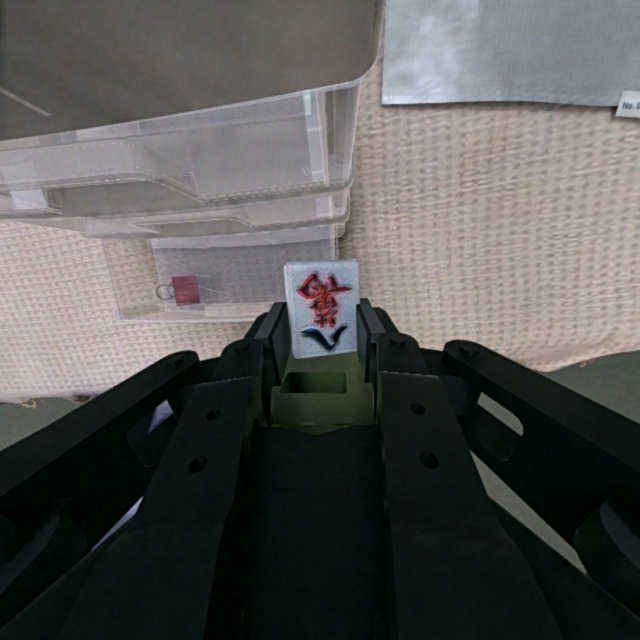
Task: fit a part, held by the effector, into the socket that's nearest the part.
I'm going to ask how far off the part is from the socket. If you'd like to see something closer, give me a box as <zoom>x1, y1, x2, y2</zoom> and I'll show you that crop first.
<zoom>190, 180, 420, 410</zoom>
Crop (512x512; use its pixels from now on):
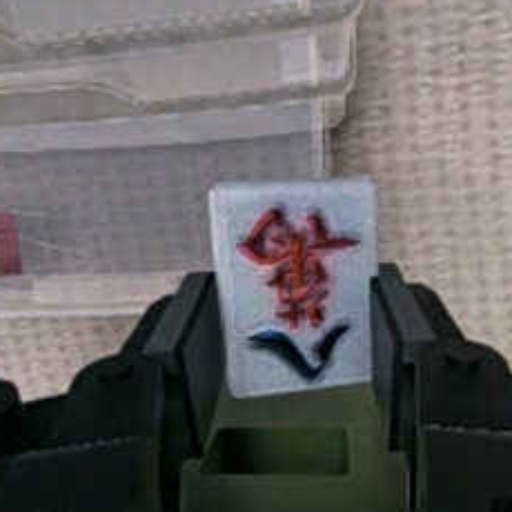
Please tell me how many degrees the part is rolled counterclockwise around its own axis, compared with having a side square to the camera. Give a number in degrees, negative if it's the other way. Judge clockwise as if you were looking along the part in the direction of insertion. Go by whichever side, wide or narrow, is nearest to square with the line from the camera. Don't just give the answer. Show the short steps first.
Across its leading end, its midline runs from x=226, y=384 to x=364, y=367
Square to the camera, that would run from x=227, y=379 to x=368, y=372
So it's rolled about 12° counterclockwise
Final answer: 12
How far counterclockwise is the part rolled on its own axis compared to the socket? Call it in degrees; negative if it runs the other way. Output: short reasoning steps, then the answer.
Across its leading end, its midline runs from x=226, y=384 to x=364, y=367
Matched to the socket, that would run from x=228, y=377 to x=369, y=374
So it's rolled about 17° counterclockwise
Final answer: 17
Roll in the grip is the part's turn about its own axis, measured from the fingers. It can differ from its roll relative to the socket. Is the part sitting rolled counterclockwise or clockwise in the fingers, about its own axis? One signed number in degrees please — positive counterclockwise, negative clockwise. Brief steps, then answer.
Across its leading end, its midline runs from x=226, y=384 to x=364, y=367
Square in the fingers, that would run from x=227, y=379 to x=368, y=373
So it's rolled about 14° counterclockwise
Final answer: 14
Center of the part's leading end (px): x=297, y=376
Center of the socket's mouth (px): x=277, y=449
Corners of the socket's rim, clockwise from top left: x=218, y=428, x=347, y=428, x=349, y=475, x=196, y=473
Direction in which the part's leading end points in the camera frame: [0.05, 0.98, 0.20]
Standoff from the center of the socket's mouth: 17.8 mm
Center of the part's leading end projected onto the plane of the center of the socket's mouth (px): x=300, y=448
